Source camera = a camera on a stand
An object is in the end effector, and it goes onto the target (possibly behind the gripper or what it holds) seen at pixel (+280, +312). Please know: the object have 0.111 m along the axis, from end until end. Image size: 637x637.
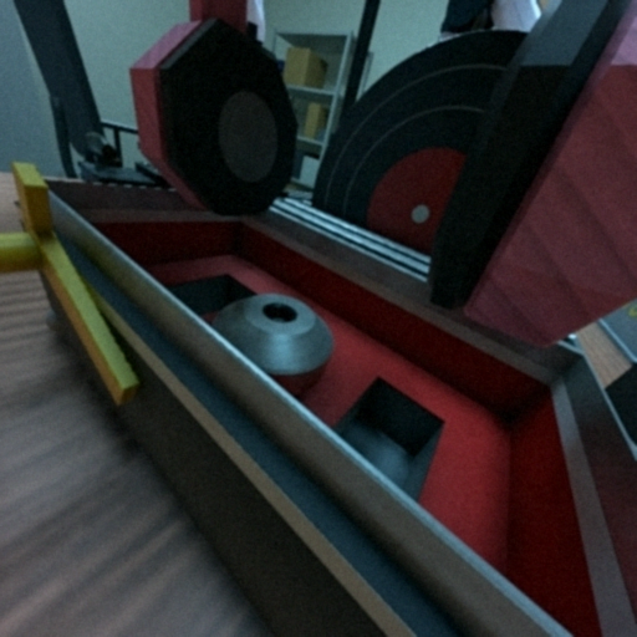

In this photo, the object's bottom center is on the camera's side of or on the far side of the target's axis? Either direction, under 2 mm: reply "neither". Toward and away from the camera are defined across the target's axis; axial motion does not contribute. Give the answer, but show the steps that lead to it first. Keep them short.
Bottom at (321,246), target at (280,312)
Gap along the axis ≈ 20.9 mm
Pushed straight on, it lands at (305,307)
Its miss has a component of 11.0 px away from the camera
Scale that way ≈ 1.63 px/mm
Offset = 11.0 / 1.63 = 6.7 mm
Answer: Far side
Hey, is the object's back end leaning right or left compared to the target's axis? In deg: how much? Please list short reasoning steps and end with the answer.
Bottom at (321,246)
30 mm back along its center line: (346,115)
If it were straight, that would be at (356,117)
The difference has a component of 9.6 px left
At about 4.44 px/mm, that's 9.6 / 4.44 = 2.2 mm
Its back end leans asin(2.2 / 30) = 4° that way, so its bottom points right
Answer: 4 deg left
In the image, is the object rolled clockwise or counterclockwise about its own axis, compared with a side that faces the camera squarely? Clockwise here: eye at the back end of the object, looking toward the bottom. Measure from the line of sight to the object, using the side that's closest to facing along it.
Clockwise
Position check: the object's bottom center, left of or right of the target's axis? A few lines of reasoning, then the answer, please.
Bottom at (321,246), target at (280,312)
Gap along the axis ≈ 20.9 mm
Pushed straight on, it lands at (305,307)
Its miss has a component of 22.9 px right
Scale that way ≈ 3.18 px/mm
Offset = 22.9 / 3.18 = 7.2 mm
Answer: Right
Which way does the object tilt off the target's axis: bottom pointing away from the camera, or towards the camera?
Towards
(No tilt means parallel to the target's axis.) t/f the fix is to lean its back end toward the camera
true
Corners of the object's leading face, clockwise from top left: (181,201), (232,203), (540,315), (549,354)
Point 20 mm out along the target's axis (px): (293,249)
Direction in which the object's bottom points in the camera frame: [-0.19, 0.85, 0.50]
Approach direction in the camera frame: [-0.25, 0.81, 0.52]
